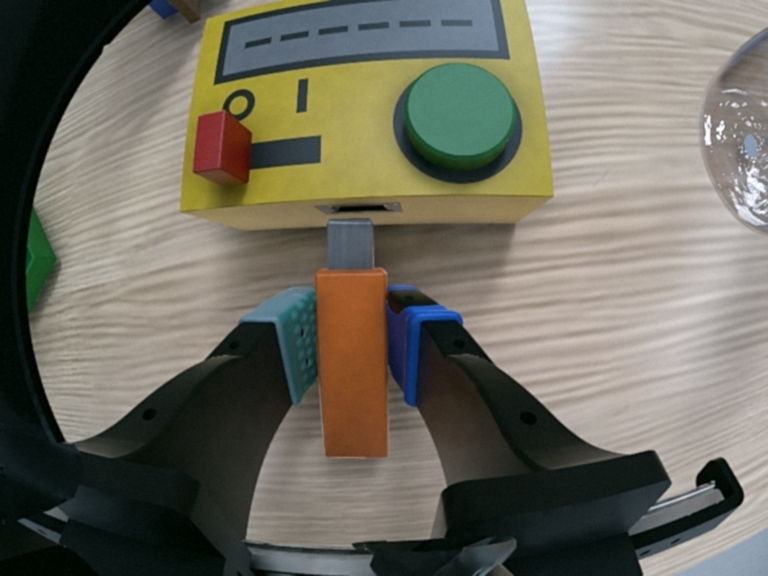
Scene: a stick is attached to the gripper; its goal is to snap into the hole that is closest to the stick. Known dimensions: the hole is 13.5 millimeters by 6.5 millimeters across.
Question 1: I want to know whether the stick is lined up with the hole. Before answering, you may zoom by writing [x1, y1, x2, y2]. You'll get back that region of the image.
[170, 170, 420, 420]
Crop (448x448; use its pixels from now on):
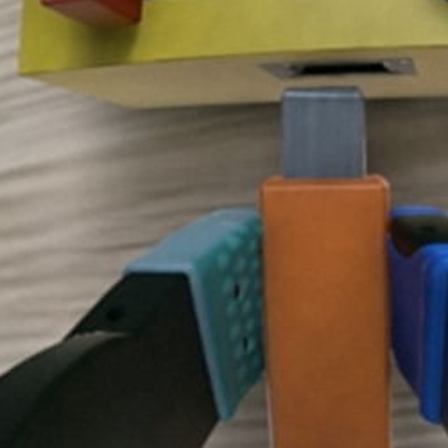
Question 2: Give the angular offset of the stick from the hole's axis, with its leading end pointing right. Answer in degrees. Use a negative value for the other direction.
-1
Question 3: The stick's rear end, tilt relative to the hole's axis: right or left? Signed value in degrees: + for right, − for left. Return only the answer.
1
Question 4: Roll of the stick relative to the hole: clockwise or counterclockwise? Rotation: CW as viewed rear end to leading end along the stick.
clockwise
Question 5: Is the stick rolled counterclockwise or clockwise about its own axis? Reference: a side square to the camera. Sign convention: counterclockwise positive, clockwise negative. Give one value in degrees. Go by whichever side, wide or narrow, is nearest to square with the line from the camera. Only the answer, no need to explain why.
6
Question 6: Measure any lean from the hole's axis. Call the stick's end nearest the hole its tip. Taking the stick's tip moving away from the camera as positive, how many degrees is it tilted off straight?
-7°
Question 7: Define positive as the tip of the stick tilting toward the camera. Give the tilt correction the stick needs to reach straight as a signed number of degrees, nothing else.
-7
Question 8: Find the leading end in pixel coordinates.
x=322, y=87
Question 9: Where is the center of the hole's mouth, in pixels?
x=340, y=69
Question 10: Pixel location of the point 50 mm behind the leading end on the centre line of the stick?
x=330, y=394
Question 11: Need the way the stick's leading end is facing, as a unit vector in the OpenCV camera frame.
[-0.01, -0.99, -0.14]
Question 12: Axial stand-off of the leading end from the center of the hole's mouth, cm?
0.36 cm
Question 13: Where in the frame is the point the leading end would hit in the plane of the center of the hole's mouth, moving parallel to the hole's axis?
x=322, y=64
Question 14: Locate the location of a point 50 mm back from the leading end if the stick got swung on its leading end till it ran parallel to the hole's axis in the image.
x=327, y=407
